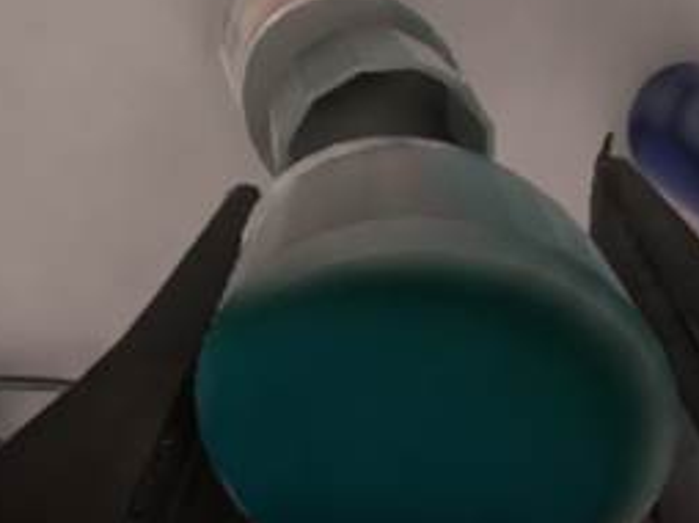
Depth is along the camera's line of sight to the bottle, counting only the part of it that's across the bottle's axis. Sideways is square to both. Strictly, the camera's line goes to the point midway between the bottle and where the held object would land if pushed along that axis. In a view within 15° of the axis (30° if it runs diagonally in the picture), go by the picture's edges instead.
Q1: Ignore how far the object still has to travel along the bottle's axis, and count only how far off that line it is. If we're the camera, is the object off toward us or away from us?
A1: away from us

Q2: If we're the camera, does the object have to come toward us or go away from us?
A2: toward us

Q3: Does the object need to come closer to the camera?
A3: Yes.

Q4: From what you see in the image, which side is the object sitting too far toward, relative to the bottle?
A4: The left

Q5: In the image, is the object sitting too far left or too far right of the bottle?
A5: Left

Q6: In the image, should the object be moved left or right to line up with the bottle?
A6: Right

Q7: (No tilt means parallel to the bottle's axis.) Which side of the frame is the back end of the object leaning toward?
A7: Left

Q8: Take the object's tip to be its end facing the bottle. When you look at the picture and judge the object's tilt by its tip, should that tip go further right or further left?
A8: The tip should go further left.

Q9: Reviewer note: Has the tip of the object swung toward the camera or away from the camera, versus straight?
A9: The tip has swung 11° away from the camera.

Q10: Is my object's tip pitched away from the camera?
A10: Yes.
